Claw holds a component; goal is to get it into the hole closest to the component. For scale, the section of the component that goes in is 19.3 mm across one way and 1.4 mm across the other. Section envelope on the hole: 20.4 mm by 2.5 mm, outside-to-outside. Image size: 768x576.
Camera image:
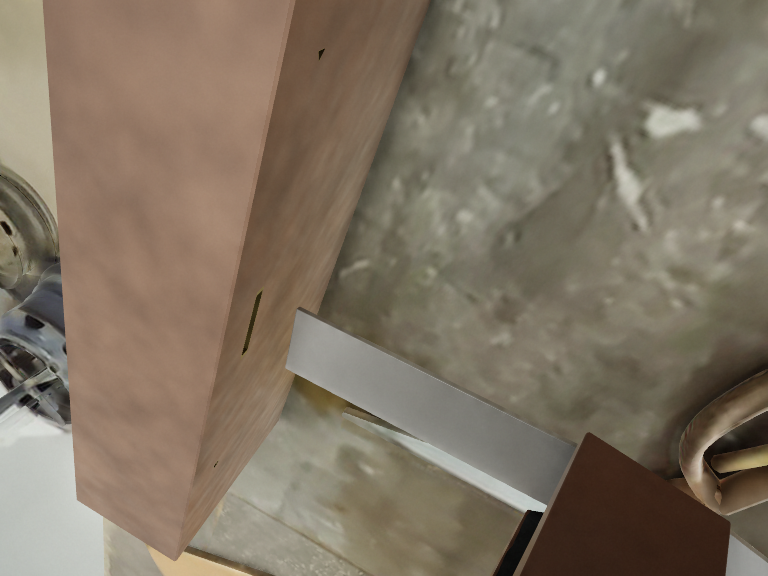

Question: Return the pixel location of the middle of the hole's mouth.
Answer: [251, 324]
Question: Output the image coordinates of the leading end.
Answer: [290, 337]
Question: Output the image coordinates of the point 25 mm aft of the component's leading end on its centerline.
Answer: [385, 387]
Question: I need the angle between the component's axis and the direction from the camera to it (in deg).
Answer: 72
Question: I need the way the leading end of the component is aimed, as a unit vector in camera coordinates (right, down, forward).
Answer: [-0.88, -0.43, 0.20]
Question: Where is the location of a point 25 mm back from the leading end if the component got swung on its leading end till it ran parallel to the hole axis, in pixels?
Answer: [384, 391]
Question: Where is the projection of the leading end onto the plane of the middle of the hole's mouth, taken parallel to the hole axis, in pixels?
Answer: [261, 320]
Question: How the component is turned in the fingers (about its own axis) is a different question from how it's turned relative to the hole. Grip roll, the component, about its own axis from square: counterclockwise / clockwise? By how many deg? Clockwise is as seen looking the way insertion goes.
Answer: 5 degrees clockwise
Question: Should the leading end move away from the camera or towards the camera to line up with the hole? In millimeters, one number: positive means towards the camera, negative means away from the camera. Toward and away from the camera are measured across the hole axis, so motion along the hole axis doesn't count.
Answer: +5.4
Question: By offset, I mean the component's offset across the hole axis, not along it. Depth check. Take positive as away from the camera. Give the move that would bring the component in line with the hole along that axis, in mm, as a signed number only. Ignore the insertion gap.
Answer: -5.4
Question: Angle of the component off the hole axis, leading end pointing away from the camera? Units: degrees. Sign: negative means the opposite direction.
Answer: +7
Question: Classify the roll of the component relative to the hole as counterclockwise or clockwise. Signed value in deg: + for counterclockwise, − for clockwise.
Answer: -4
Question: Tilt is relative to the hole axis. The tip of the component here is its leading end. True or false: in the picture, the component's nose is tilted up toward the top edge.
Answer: False
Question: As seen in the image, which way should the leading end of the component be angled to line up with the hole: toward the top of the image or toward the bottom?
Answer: top
